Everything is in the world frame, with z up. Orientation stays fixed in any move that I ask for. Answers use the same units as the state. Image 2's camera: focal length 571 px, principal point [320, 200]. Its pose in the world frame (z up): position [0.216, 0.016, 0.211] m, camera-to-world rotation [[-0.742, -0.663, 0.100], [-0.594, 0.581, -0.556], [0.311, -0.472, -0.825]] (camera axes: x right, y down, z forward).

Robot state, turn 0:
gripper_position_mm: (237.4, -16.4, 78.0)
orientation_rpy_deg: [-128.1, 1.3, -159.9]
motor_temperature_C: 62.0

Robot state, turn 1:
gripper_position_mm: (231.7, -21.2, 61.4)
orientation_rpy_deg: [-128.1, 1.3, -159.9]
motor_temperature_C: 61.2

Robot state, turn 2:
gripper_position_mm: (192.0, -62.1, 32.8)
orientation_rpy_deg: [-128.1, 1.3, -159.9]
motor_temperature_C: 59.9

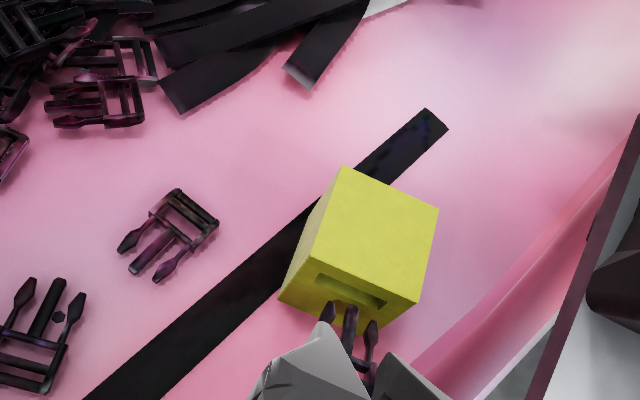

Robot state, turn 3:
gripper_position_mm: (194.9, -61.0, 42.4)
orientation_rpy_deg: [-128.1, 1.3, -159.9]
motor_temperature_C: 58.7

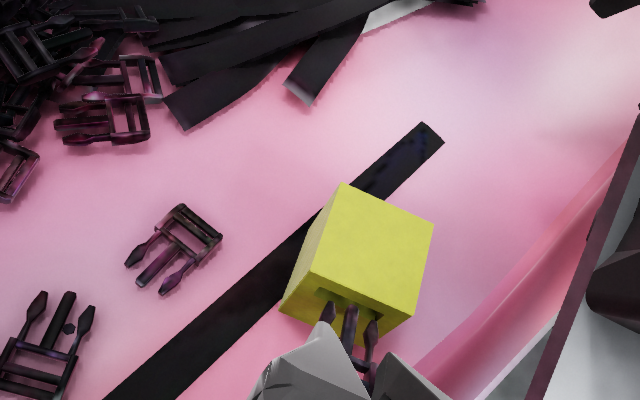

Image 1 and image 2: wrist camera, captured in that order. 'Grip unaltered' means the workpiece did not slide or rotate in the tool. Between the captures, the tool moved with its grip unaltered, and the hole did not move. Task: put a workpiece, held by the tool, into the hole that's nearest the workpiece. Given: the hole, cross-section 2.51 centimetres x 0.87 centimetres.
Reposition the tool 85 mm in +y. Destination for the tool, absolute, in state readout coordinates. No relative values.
(194.9, 24.0, 42.4)
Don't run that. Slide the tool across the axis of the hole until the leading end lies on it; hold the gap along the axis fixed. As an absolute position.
(196.2, -60.5, 40.4)
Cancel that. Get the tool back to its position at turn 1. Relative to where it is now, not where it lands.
(36.8, 39.8, 19.0)
